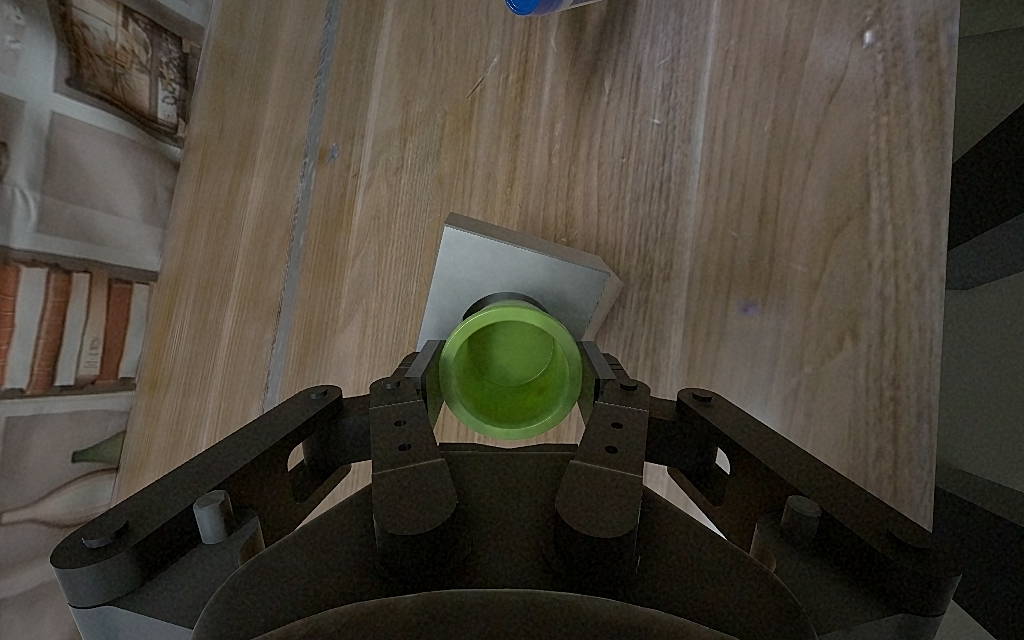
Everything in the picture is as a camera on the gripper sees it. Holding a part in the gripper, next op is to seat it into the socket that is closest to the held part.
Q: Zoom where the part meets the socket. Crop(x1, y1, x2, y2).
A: crop(430, 270, 600, 440)
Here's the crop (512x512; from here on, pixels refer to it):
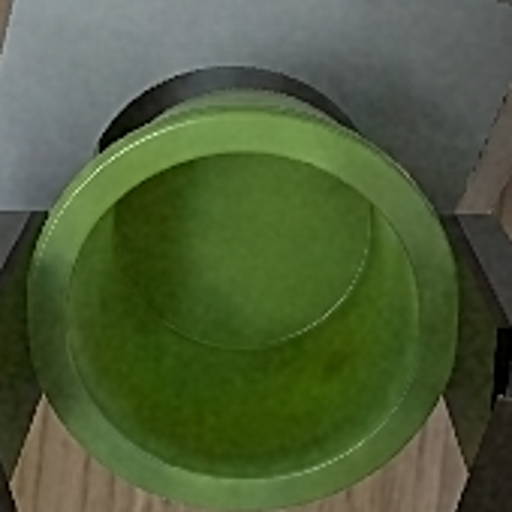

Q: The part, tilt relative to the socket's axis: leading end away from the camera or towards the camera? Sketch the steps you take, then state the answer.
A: Leading end at (244, 222)
30 mm back along its center line: (243, 306)
If it were straight, that would be at (248, 342)
The difference has a component of 34.2 px towards the camera
At about 6.81 px/mm, that's 34.2 / 6.81 = 5.0 mm
Its back end leans asin(5.0 / 30) = 10° that way, so its leading end points away from the camera
Answer: Away

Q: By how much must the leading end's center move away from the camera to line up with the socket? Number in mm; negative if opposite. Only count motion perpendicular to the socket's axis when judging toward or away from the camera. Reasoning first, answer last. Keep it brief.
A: Leading end at (244, 222), socket at (231, 201)
Gap along the axis ≈ 6.2 mm
Pushed straight in, it lands at (243, 201)
Its miss has a component of 0.3 px away from the camera
Scale that way ≈ 5.84 px/mm
Offset = 0.3 / 5.84 = 0.1 mm
Answer: -0.1

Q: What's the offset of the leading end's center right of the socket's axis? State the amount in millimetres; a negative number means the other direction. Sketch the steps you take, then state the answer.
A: Leading end at (244, 222), socket at (231, 201)
Gap along the axis ≈ 6.2 mm
Pushed straight in, it lands at (243, 201)
Its miss has a component of 11.8 px right
Scale that way ≈ 6.65 px/mm
Offset = 11.8 / 6.65 = 1.8 mm
Answer: 1.8
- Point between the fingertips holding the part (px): (242, 292)
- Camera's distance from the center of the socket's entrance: 17.9 cm
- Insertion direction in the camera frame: [-0.02, -0.44, 0.90]
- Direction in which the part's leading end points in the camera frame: [0.00, -0.28, 0.96]
